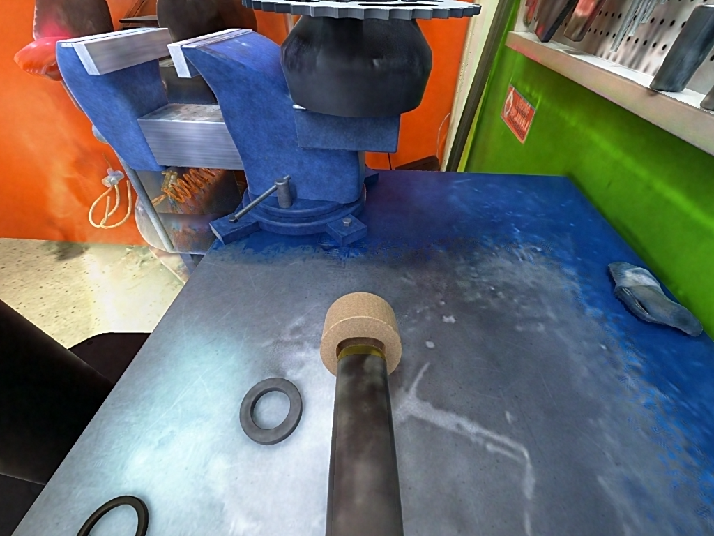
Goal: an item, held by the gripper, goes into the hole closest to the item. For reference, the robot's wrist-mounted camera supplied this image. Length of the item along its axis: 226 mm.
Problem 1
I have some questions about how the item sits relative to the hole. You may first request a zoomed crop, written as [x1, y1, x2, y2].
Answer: [250, 286, 500, 536]
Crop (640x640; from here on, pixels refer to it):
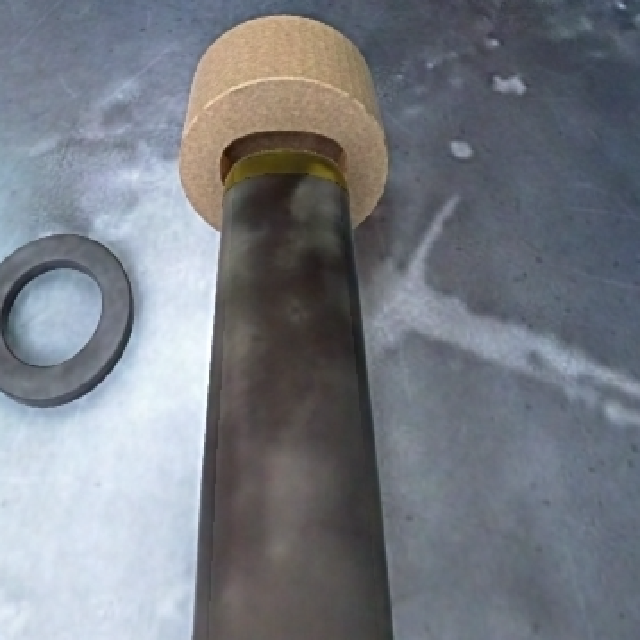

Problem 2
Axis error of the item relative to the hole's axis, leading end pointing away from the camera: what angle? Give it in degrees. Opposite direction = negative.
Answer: -0.4

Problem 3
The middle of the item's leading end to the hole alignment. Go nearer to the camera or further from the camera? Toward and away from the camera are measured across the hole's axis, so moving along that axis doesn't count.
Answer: nearer
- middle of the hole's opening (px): [283, 169]
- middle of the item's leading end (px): [285, 178]
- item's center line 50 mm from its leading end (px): [290, 354]
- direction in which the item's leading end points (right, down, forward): [0.00, -0.38, 0.93]

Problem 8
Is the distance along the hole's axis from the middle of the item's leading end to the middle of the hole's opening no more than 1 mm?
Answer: yes
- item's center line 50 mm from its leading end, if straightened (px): [289, 353]
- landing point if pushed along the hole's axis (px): [285, 177]
